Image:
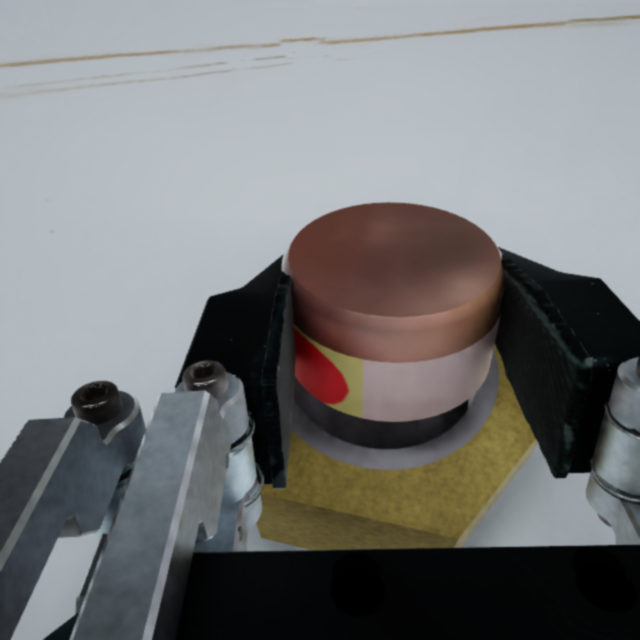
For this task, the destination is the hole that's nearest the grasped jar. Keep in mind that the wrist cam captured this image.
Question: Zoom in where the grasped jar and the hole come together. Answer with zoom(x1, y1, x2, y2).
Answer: zoom(280, 160, 640, 520)
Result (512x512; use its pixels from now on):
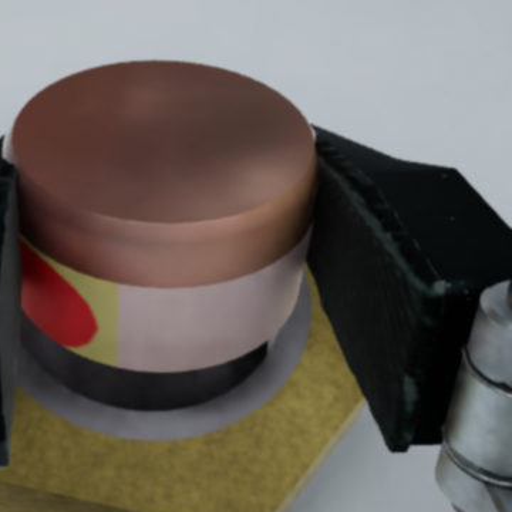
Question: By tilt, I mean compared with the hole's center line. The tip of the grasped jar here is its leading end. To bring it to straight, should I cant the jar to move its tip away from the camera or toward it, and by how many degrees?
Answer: Tip away from the camera, 12°
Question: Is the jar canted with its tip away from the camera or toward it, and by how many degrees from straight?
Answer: Tip toward the camera, 12°
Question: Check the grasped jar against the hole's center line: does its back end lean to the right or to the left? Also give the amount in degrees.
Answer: 3° left
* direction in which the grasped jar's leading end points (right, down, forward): [0.03, 0.78, 0.63]
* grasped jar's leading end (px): (152, 270)
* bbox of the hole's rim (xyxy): [6, 181, 282, 410]
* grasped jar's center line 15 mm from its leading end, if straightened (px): (160, 212)
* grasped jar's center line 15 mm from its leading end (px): (156, 196)
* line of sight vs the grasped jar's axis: 48°
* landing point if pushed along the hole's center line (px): (149, 295)
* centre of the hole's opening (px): (143, 284)
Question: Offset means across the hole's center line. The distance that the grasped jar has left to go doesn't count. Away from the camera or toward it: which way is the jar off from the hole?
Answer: toward
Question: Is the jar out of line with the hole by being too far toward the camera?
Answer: Yes
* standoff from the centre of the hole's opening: 7.5 mm
